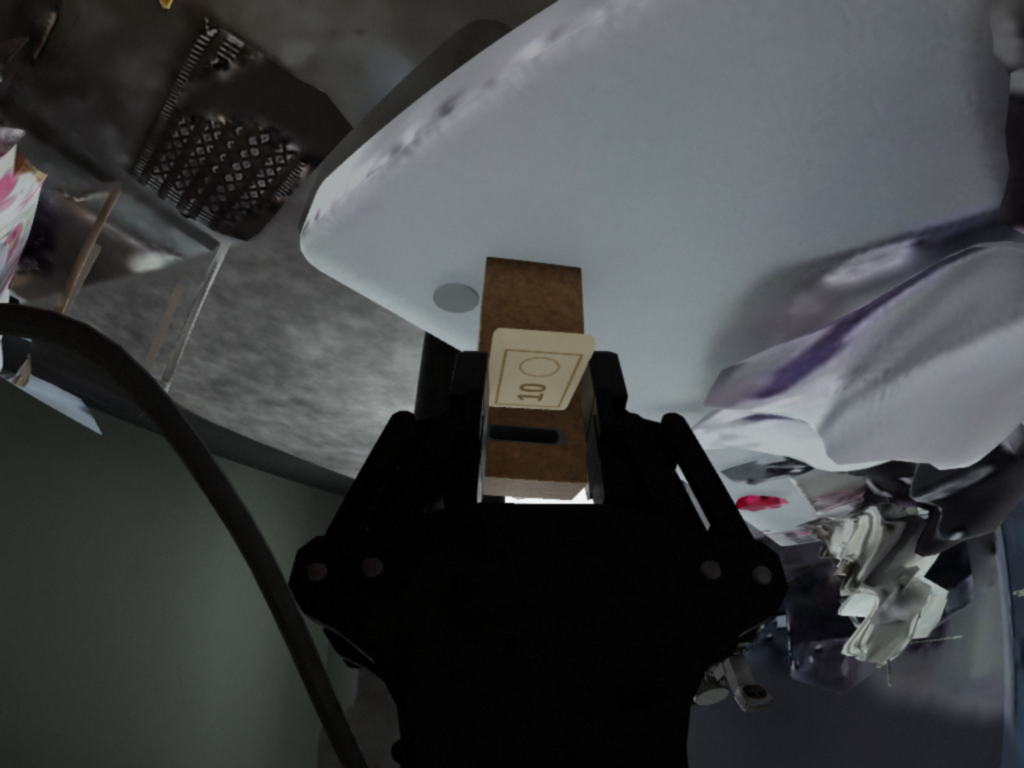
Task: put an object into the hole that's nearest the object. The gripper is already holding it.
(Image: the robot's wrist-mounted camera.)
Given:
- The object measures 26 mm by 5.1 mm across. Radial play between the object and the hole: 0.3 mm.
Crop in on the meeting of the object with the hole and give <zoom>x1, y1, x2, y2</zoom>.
<zoom>430, 290, 620, 480</zoom>
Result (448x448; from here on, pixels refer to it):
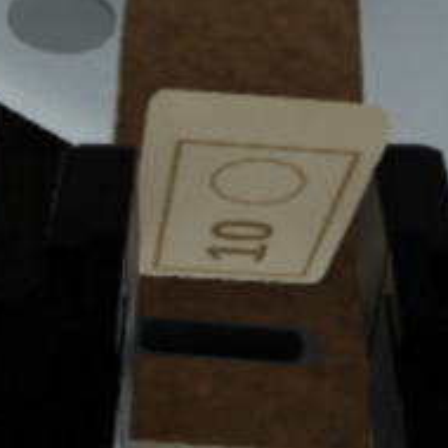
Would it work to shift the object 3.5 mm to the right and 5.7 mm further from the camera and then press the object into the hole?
Yes. It's already straight, so go ahead.
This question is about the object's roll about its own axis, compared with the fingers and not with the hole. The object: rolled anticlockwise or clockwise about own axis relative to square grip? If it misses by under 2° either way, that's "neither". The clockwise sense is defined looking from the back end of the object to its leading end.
neither
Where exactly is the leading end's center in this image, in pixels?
x=225, y=266
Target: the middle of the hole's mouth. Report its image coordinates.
x=222, y=341
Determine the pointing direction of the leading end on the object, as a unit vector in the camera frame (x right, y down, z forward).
[-0.11, 0.46, 0.88]
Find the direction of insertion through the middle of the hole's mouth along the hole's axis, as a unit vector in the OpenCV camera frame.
[-0.13, 0.45, 0.89]
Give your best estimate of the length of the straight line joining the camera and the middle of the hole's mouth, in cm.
19.6 cm
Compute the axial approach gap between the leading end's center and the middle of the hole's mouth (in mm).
37.5 mm
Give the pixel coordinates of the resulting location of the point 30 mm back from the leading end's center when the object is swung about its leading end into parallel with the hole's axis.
x=265, y=152
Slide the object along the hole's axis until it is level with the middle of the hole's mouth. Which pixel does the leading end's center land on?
x=190, y=363
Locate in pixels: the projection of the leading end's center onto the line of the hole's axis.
x=263, y=240
